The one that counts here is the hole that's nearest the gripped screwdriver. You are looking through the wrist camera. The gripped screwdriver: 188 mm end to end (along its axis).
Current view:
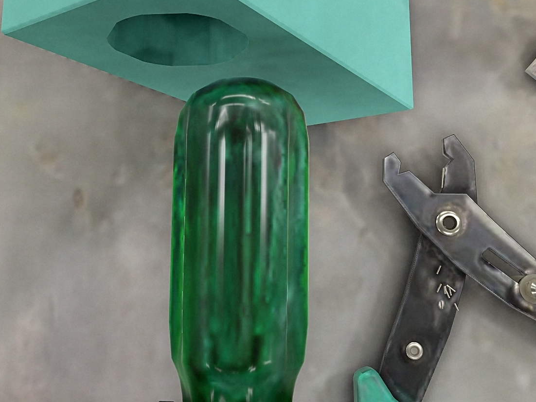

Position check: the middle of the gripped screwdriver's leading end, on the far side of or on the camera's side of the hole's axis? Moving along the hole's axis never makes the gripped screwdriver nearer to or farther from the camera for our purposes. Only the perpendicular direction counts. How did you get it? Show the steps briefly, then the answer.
Leading end at (242, 83), hole at (178, 42)
Gap along the axis ≈ 7.0 mm
Pushed straight in, it lands at (242, 46)
Its miss has a component of 2.5 px away from the camera
Scale that way ≈ 2.07 px/mm
Offset = 2.5 / 2.07 = 1.2 mm
Final answer: Far side
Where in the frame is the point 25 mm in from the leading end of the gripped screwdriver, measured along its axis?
(240, 221)
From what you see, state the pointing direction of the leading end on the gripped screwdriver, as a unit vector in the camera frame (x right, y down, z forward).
[0.01, -0.99, 0.17]
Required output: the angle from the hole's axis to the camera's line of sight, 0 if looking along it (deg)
68
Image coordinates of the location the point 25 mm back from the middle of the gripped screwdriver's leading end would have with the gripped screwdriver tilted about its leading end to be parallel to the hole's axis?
(241, 221)
